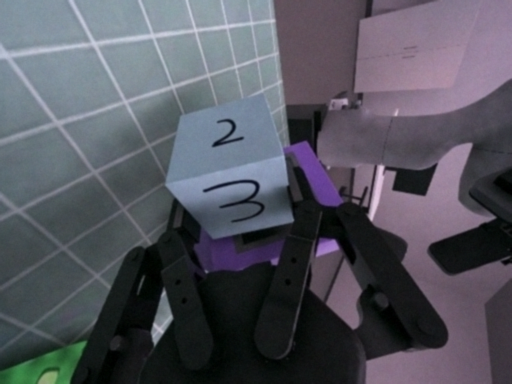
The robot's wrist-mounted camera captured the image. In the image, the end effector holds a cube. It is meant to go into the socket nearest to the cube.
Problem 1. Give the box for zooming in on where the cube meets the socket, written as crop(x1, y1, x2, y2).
crop(140, 40, 400, 300)
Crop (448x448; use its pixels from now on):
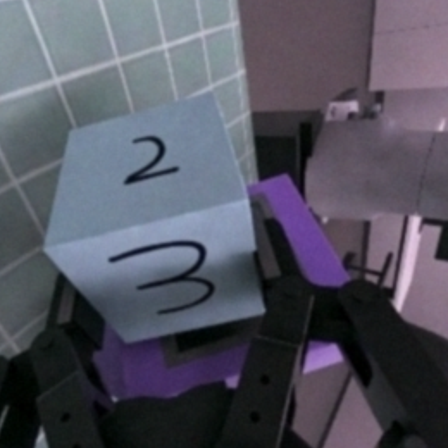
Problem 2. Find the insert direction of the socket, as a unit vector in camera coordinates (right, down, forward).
[0.18, 0.53, 0.83]
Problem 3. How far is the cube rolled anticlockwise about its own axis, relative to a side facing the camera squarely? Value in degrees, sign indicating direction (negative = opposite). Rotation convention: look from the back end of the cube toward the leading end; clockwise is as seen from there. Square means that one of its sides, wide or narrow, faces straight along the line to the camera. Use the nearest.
-12.1
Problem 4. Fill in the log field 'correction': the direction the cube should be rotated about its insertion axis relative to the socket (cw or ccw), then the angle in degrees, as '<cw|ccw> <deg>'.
ccw 6.7
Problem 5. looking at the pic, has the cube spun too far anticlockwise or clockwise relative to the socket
clockwise
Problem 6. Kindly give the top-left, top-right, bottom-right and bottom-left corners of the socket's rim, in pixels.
(147, 236), (258, 200), (312, 310), (174, 354)
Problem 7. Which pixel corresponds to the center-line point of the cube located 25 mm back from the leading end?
(173, 236)
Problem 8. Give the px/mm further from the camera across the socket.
1.6
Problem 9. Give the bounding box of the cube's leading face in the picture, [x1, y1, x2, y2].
[125, 208, 265, 344]
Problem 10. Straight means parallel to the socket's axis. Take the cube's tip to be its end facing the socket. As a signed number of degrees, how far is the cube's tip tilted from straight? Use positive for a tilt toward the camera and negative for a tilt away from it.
+5.8°
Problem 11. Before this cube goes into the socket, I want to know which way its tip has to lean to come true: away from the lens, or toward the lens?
Away from the lens
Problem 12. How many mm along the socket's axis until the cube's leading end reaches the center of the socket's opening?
6 mm
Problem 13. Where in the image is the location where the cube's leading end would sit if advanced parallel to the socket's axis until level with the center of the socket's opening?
(189, 274)
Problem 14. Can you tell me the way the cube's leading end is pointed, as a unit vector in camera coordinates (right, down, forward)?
[0.21, 0.60, 0.77]
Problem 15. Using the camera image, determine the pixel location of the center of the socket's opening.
(220, 269)
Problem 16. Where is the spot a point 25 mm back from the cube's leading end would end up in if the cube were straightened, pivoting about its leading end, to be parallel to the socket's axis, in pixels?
(175, 240)
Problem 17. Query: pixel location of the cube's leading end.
(186, 268)
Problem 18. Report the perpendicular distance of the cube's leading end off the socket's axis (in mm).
17
